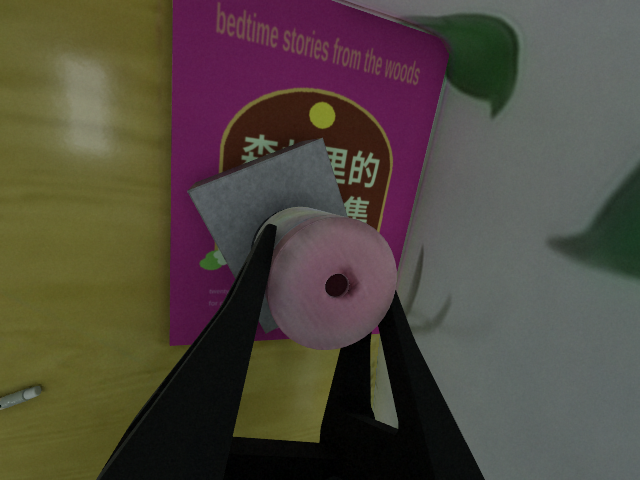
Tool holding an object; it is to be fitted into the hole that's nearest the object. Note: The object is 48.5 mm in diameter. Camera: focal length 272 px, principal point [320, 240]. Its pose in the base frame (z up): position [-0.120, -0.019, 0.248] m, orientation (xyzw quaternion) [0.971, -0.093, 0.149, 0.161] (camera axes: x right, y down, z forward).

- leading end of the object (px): [299, 252]
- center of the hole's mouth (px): [294, 249]
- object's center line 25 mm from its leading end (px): [312, 264]
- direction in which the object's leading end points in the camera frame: [-0.30, -0.16, 0.94]
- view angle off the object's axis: 18.0°
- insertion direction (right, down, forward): [-0.32, -0.29, 0.90]
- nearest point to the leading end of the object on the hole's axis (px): [300, 258]
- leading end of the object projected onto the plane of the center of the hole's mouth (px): [293, 244]

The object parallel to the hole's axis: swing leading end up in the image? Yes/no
yes

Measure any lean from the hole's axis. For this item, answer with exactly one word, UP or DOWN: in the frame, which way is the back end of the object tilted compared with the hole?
UP

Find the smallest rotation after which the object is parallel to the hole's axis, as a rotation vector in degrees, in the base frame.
[8, 0, 0]

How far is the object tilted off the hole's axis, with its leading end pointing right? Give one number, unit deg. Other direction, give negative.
0.8

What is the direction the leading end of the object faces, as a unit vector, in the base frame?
[0.00, -0.13, -0.99]

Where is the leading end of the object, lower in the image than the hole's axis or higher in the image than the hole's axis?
higher

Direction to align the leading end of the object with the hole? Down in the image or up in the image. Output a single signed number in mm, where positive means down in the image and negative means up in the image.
3.2
